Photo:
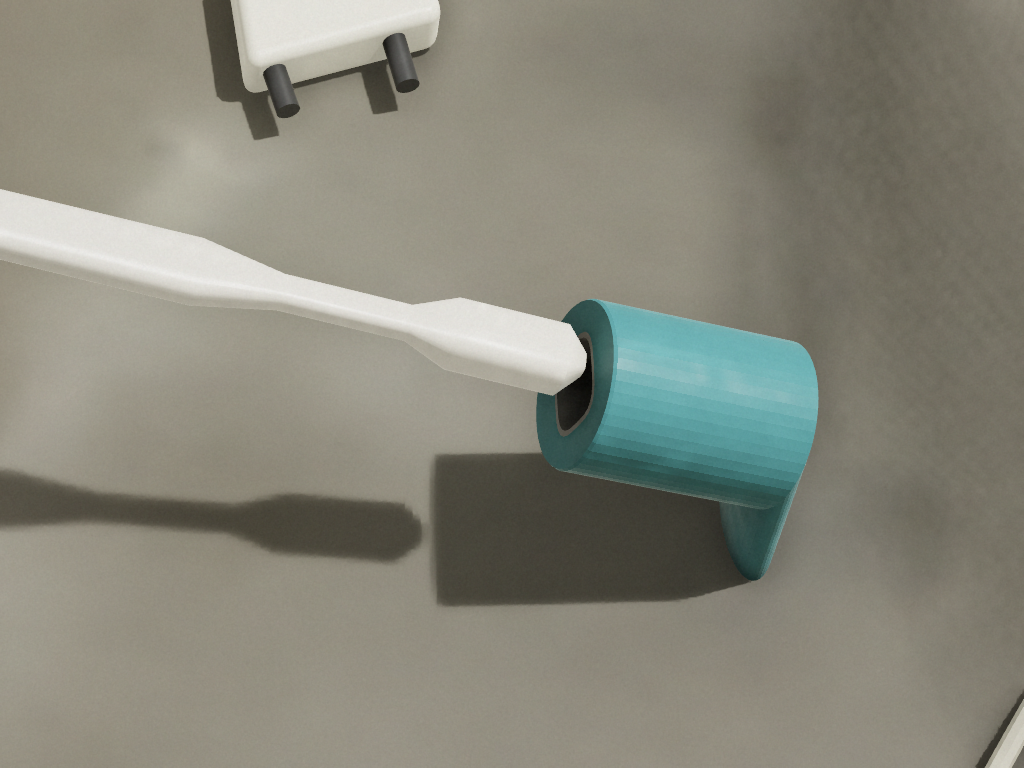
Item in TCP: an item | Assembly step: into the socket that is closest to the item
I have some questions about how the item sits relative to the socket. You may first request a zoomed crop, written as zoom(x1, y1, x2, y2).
zoom(370, 230, 690, 550)
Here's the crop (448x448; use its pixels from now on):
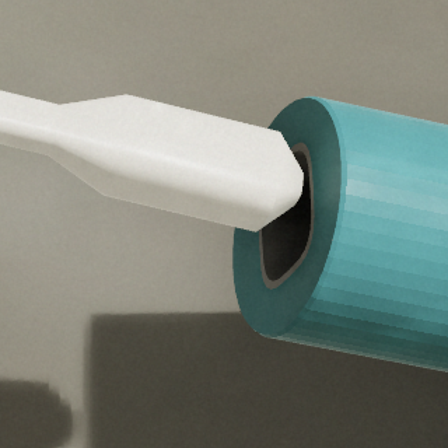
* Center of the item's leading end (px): [297, 189]
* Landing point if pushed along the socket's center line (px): [311, 191]

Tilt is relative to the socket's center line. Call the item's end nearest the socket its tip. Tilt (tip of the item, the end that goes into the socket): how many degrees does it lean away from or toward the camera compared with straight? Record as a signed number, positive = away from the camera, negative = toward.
-9°

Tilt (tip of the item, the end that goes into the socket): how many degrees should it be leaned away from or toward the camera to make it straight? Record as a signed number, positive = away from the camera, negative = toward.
9°
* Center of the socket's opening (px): [286, 215]
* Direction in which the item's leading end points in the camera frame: [0.94, 0.23, 0.24]

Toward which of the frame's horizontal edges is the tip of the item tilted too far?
Toward the bottom edge

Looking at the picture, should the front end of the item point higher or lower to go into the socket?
higher

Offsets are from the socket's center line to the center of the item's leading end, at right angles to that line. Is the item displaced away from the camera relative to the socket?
No

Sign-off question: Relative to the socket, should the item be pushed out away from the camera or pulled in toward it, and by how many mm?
Out away from the camera, 6.1 mm
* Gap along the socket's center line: 2.0 mm
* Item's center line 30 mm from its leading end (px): [69, 133]
